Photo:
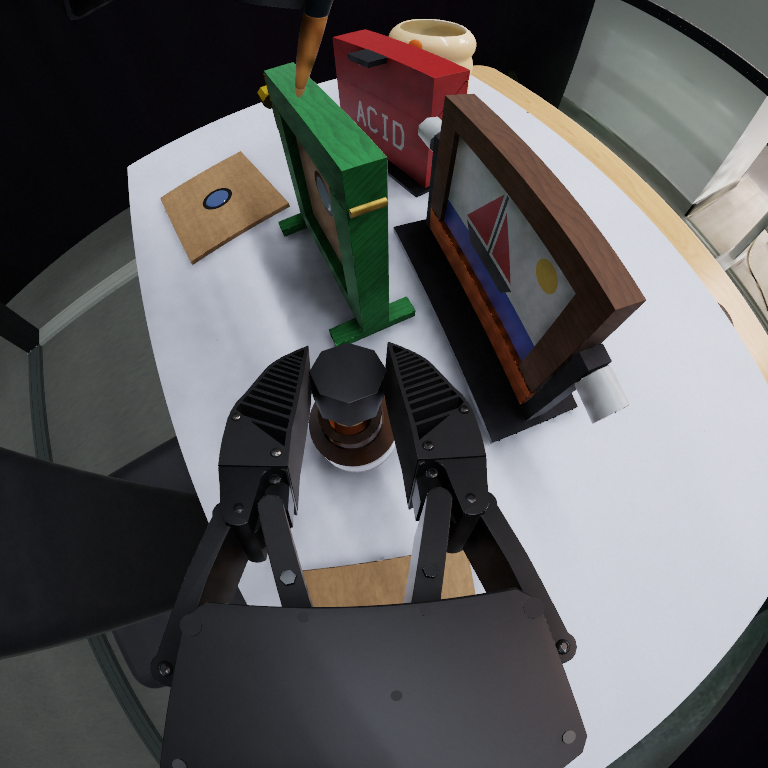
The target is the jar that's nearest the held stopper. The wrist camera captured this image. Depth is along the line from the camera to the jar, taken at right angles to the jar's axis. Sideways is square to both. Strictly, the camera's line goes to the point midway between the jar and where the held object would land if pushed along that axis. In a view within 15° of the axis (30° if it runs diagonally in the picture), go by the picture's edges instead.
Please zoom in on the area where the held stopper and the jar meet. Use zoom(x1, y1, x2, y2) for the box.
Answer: zoom(280, 350, 420, 490)
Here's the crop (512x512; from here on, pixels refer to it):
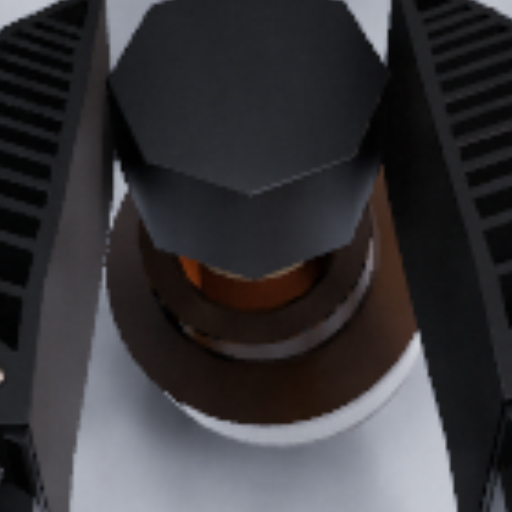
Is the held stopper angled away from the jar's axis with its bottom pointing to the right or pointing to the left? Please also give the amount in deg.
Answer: 10° left
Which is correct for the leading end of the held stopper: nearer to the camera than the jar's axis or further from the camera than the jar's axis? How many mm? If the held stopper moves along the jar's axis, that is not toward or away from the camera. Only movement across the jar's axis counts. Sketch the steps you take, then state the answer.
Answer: Bottom at [252, 217], jar at [253, 229]
Gap along the axis ≈ 19.8 mm
Pushed straight in, it lands at [267, 255]
Its miss has a component of 29.0 px nearer to the camera
Scale that way ≈ 6.7 px/mm
Offset = 29.0 / 6.7 = 4.3 mm
=> 4.3 mm nearer
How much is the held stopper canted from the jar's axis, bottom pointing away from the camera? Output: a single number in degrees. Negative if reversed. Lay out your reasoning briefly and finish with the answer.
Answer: Bottom at [252, 217]
20 mm back along its center line: [249, 124]
If it were straight, that would be at [234, 169]
The difference has a component of 39.7 px further from the camera
At about 8.06 px/mm, that's 39.7 / 8.06 = 4.9 mm
Its back end leans asin(4.9 / 20) = 14° that way, so its bottom points nearer to the camera
=> -14
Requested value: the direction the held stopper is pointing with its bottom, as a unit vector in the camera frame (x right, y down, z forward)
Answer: [-0.06, 0.60, 0.80]
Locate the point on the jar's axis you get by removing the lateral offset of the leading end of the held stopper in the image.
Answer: [237, 188]
